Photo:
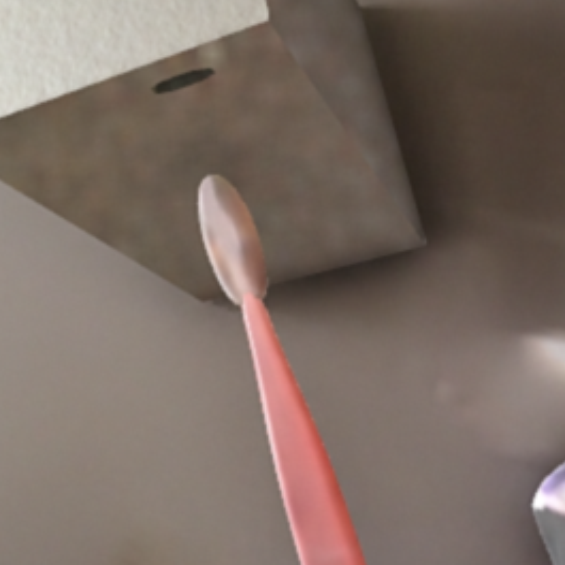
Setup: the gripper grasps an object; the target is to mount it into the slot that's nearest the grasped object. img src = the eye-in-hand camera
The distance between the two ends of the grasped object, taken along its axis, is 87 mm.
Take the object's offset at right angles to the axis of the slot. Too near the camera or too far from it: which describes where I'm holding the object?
Too far from it.

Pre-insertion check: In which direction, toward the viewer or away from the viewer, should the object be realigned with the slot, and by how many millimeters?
Toward the viewer, 11.6 mm

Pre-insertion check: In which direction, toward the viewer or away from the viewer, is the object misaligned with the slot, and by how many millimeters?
Away from the viewer, 11.6 mm

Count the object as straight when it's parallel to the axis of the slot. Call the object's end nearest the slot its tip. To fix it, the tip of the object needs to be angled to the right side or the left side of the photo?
It needs to be angled to the right side.

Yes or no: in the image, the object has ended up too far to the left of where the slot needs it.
No

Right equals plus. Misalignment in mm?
1.2 mm
